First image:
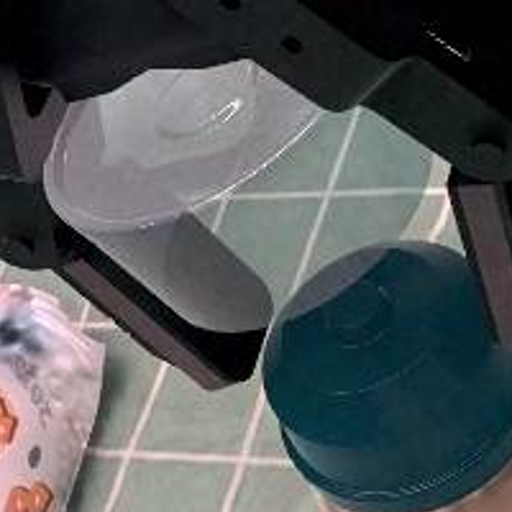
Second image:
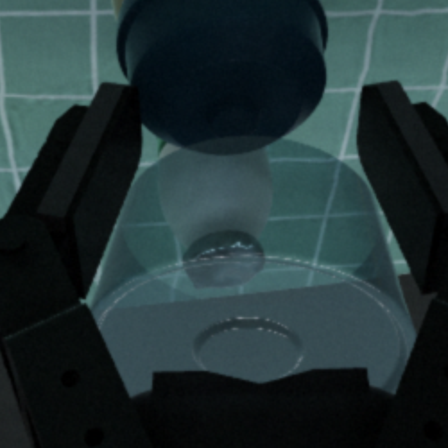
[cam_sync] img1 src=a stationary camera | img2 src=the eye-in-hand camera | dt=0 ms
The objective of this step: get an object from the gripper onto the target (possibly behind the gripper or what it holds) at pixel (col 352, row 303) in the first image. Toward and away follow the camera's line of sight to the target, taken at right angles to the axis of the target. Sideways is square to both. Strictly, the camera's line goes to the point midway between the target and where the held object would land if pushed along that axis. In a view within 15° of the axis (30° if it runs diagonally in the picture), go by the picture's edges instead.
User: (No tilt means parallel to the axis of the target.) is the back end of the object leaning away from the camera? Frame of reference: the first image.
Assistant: yes
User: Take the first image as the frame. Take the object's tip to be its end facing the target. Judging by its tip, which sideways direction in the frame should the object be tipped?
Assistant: Left
